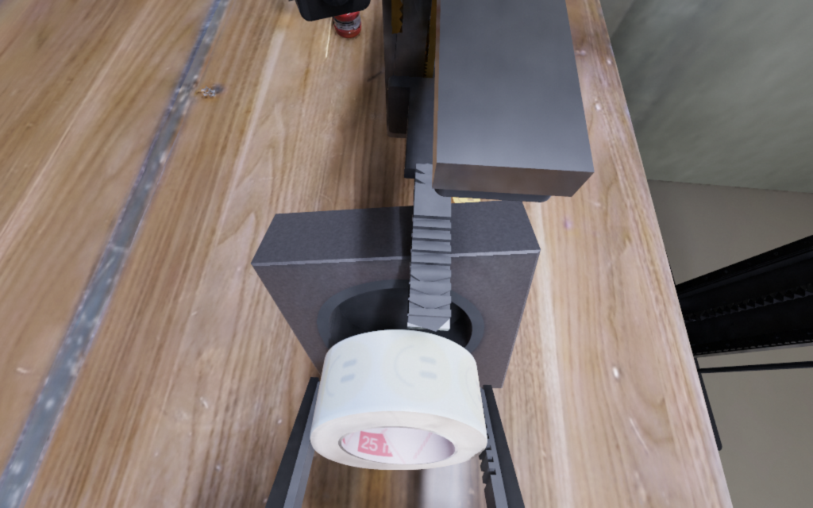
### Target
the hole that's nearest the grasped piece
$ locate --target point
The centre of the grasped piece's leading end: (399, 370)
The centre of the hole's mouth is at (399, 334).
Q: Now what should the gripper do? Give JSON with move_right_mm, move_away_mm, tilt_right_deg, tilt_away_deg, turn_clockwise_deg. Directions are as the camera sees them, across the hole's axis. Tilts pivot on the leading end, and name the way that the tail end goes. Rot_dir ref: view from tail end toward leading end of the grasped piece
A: {"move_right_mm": -0.7, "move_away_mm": -3.1, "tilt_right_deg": 0, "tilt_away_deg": 0, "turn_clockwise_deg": 0}
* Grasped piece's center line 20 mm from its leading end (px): (397, 418)
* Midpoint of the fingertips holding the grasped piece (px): (400, 391)
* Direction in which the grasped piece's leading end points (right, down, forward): [0.02, -0.70, 0.71]
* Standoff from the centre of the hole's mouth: 16 mm
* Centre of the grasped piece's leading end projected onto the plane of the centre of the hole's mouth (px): (400, 337)
